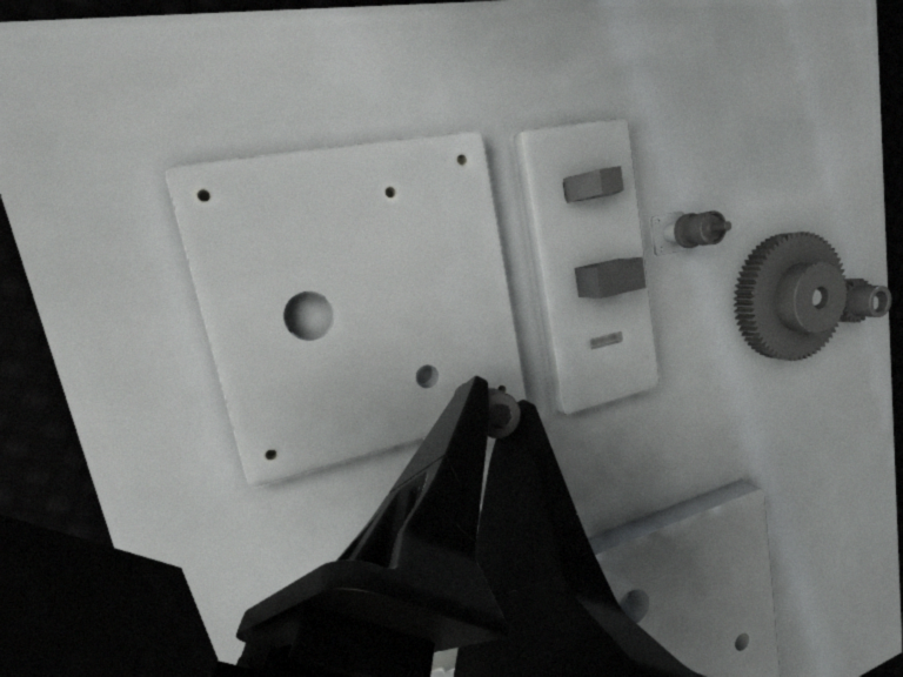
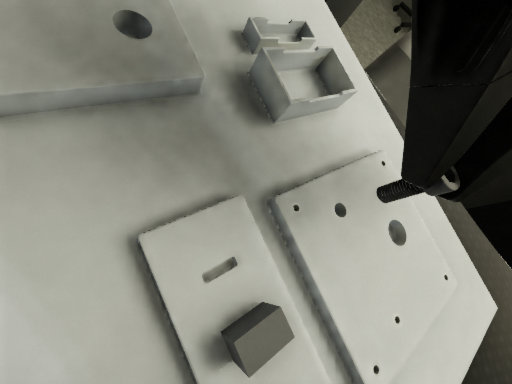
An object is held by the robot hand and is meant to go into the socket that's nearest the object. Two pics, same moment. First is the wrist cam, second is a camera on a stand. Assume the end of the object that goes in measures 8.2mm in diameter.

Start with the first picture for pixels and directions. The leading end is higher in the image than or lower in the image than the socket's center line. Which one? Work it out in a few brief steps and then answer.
Leading end at x=465, y=395, socket at x=427, y=376
Gap along the axis ≈ 31.5 mm
Pushed straight in, it lands at x=438, y=378
Its miss has a component of 2.0 px down in the image
Scale that way ≈ 2.57 px/mm
Offset = 2.0 / 2.57 = 0.8 mm
Answer: lower
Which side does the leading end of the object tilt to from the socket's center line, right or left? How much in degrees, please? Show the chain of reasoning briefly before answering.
Leading end at x=465, y=395
20 mm back along its center line: x=488, y=409
If it were straight, that would be at x=488, y=409
The difference has a component of 0.4 px right
At about 3.2 px/mm, that's 0.4 / 3.2 = 0.1 mm
Its tail end leans asin(0.1 / 20) = 0° that way
Answer: 0°
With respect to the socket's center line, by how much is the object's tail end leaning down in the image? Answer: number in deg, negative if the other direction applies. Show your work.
Leading end at x=465, y=395
20 mm back along its center line: x=488, y=409
If it were straight, that would be at x=488, y=409
The difference has a component of 0.1 px down in the image
At about 3.36 px/mm, that's 0.1 / 3.36 = 0.0 mm
Its tail end leans asin(0.0 / 20) = 0° that way
Answer: 0
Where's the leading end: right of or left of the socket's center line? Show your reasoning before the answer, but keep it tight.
Leading end at x=465, y=395, socket at x=427, y=376
Gap along the axis ≈ 31.5 mm
Pushed straight in, it lands at x=438, y=378
Its miss has a component of 10.5 px right
Scale that way ≈ 2.51 px/mm
Offset = 10.5 / 2.51 = 4.2 mm
Answer: right
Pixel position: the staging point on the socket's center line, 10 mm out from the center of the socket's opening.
x=435, y=381
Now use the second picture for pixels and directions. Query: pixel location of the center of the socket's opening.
x=340, y=210
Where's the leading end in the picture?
x=382, y=195
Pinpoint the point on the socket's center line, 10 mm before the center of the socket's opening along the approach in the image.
x=353, y=206
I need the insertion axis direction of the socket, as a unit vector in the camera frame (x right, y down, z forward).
[-0.41, 0.29, 0.86]
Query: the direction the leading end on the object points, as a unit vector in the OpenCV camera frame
[-0.41, 0.30, 0.86]
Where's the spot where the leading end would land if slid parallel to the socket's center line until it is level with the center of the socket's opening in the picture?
x=335, y=210
